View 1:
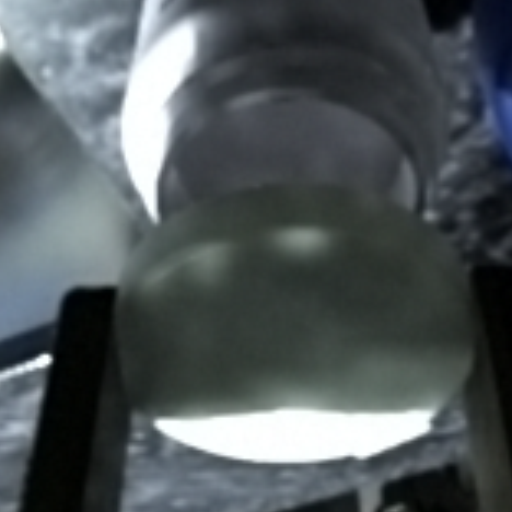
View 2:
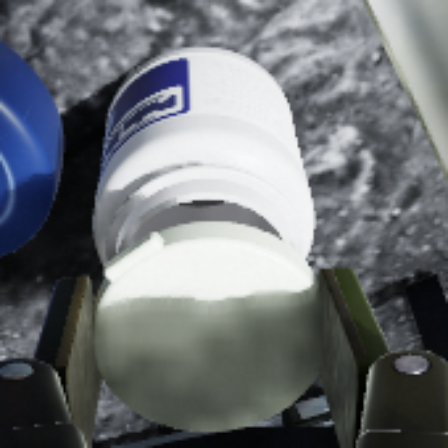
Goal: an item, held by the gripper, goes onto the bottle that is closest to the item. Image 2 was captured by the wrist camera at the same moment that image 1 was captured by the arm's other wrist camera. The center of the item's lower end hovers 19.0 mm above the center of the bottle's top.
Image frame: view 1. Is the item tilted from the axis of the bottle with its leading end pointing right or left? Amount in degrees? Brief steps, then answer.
Leading end at (291, 312)
10 mm back along its center line: (294, 378)
If it were straight, that would be at (293, 374)
The difference has a component of 1.0 px right
At about 8.69 px/mm, that's 1.0 / 8.69 = 0.1 mm
Its tail end leans asin(0.1 / 10) = 1° that way, so its leading end points left
=> 1 degree left

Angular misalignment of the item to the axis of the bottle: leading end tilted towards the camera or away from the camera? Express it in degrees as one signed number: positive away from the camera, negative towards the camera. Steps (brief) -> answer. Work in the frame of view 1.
Leading end at (291, 312)
10 mm back along its center line: (294, 378)
If it were straight, that would be at (293, 374)
The difference has a component of 4.2 px away from the camera
At about 5.75 px/mm, that's 4.2 / 5.75 = 0.7 mm
Its tail end leans asin(0.7 / 10) = 4° that way, so its leading end points towards the camera
=> -4

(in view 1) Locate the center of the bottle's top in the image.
(290, 205)

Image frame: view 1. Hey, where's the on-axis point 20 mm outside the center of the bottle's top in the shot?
(293, 309)

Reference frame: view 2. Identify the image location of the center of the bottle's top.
(205, 270)

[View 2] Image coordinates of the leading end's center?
(209, 321)

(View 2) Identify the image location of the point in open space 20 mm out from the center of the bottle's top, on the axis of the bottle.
(208, 331)

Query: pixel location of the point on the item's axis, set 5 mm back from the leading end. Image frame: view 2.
(210, 336)

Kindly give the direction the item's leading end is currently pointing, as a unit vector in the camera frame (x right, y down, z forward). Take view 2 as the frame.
[0.07, -0.28, 0.96]

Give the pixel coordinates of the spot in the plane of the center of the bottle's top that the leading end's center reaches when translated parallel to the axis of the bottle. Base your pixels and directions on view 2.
(206, 263)

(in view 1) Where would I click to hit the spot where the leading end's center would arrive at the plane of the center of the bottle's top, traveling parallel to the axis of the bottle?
(289, 214)

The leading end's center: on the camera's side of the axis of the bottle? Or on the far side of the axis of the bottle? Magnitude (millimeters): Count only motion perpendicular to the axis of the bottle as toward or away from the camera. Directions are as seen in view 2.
1.6 mm to the camera's side

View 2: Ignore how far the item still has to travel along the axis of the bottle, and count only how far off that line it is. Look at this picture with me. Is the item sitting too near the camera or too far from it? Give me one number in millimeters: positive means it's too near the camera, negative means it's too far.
+1.6 mm
